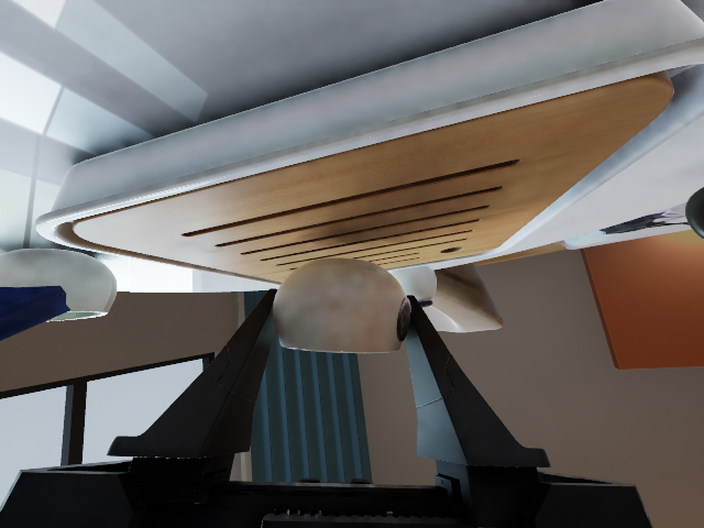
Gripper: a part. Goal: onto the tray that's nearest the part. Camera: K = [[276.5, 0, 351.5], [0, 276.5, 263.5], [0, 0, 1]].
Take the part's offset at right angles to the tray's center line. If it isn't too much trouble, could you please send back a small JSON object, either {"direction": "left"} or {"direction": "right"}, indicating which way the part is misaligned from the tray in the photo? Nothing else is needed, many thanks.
{"direction": "left"}

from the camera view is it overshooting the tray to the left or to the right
to the left

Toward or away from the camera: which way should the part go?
Away from the camera

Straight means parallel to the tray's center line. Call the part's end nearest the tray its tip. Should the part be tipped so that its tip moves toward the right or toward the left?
Its tip should move toward the left.
